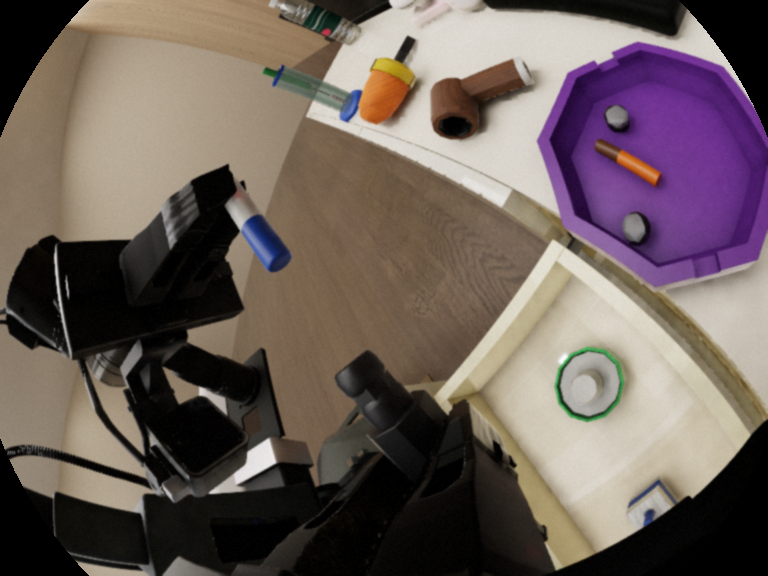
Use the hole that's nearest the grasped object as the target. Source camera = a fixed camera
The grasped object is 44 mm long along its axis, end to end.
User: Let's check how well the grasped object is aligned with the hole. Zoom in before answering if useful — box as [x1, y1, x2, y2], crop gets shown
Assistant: [150, 140, 420, 410]
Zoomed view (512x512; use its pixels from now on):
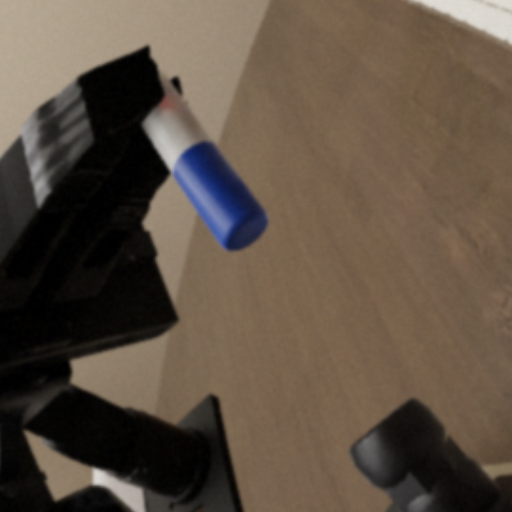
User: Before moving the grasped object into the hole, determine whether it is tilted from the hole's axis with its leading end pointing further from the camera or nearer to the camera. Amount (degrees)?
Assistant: nearer, 1°
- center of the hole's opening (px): (381,423)
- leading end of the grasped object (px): (248,234)
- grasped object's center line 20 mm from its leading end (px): (187,149)
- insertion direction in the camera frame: [0.64, 0.76, -0.12]
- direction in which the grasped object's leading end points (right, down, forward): [0.65, 0.75, -0.14]
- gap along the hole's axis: 34.9 mm
